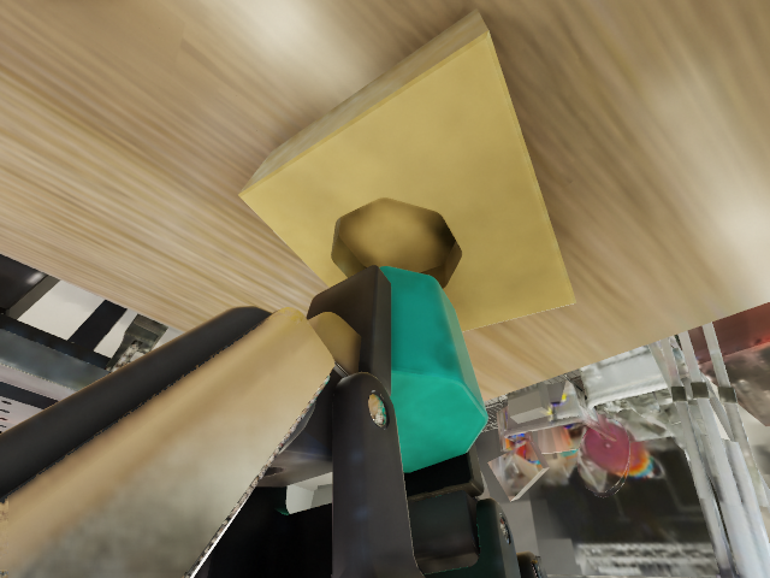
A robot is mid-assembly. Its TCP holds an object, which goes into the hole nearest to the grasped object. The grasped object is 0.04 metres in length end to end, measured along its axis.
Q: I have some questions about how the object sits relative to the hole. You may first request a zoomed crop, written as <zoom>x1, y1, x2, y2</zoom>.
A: <zoom>210, 90, 600, 480</zoom>
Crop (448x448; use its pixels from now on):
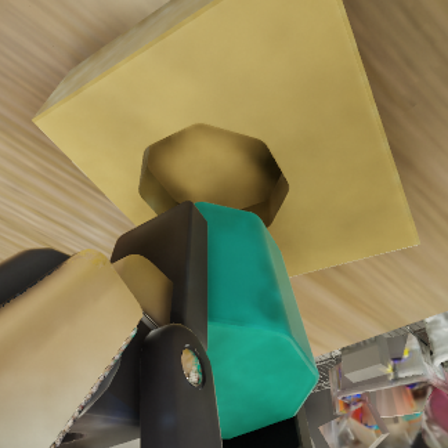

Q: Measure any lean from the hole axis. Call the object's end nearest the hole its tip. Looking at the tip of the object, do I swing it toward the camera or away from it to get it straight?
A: Toward

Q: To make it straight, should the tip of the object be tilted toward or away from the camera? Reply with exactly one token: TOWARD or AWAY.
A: TOWARD

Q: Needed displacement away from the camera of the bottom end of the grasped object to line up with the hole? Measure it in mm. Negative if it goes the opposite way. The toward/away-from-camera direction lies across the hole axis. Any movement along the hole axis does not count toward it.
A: -17.2

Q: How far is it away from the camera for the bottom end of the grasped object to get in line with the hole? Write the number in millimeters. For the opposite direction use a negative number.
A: -17.2

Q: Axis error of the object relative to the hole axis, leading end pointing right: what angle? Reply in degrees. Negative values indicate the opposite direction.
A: -6

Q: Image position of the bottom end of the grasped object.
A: [210, 260]

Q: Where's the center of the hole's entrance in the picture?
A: [211, 190]

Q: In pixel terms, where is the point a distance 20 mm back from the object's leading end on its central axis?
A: [212, 314]

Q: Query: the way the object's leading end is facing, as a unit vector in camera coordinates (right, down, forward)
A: [-0.01, -0.57, 0.82]

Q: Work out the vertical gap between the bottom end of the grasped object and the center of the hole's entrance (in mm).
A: 10.0

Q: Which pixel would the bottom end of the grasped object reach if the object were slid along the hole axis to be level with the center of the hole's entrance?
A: [213, 234]
